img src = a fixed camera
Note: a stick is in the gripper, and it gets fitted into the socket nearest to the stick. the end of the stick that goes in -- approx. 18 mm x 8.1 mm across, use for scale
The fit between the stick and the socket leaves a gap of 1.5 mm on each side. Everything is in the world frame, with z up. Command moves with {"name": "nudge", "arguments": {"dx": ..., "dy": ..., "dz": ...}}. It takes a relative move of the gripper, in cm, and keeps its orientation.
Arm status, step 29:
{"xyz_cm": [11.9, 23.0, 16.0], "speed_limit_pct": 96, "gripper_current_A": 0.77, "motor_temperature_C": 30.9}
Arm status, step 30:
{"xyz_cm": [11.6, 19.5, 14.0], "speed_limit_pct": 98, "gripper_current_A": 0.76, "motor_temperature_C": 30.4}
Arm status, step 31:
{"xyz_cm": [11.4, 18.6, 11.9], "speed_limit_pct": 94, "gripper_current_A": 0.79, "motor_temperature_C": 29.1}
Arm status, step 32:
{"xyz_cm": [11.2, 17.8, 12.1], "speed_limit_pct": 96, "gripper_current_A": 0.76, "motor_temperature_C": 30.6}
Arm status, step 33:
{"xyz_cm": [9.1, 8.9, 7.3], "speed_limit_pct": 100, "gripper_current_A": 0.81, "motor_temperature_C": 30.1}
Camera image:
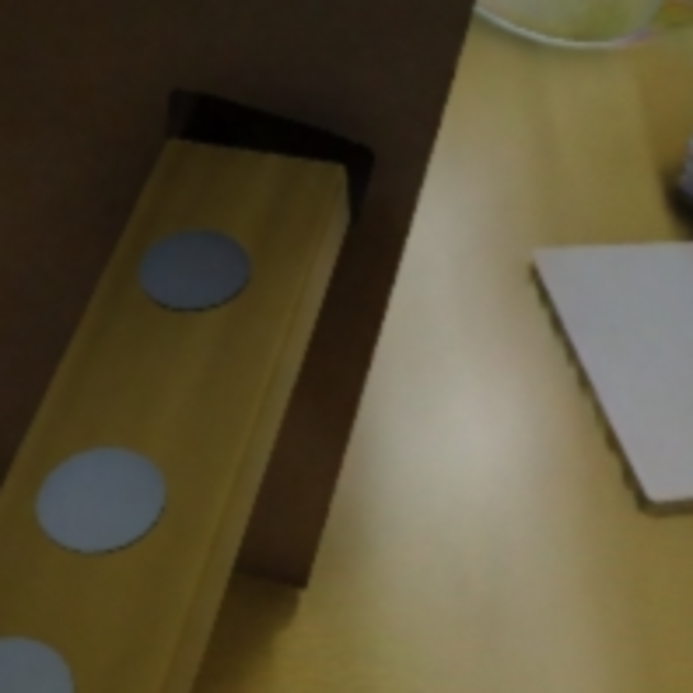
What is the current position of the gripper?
[9.1, 8.9, 7.3]
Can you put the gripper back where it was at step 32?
{"name": "nudge", "arguments": {"dx": 2.1, "dy": 8.9, "dz": 4.8}}
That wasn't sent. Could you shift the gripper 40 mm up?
{"name": "nudge", "arguments": {"dx": 0.0, "dy": 0.0, "dz": 4.0}}
